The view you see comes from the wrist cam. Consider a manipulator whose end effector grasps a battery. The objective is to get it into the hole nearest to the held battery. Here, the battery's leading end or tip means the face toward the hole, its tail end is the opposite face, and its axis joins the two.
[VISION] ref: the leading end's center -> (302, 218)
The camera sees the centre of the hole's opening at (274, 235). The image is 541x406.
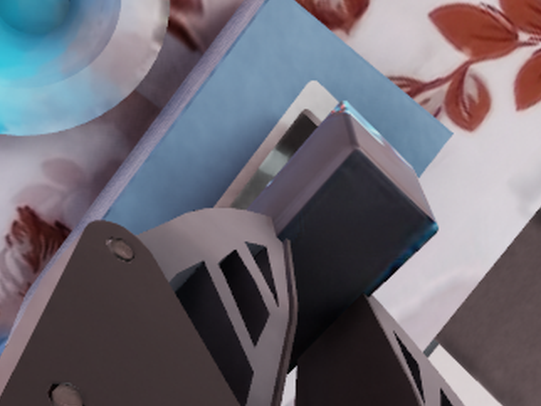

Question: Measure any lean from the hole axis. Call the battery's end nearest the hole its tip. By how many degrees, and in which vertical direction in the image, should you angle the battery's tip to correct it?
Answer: 12° down
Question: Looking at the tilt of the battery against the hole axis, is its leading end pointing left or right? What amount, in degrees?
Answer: right, 9 deg
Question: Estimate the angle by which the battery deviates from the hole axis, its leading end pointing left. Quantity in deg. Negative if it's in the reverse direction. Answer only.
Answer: -9
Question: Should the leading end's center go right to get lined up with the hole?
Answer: no
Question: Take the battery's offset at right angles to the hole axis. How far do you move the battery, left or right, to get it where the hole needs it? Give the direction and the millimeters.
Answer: 4 mm left
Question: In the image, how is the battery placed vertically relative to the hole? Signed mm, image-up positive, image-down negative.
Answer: +5 mm
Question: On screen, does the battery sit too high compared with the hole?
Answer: Yes
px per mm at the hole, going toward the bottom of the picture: 5.1
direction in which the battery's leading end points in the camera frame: [-0.02, -0.42, 0.91]
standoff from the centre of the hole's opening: 9 mm
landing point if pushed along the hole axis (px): (292, 209)
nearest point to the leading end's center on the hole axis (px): (282, 246)
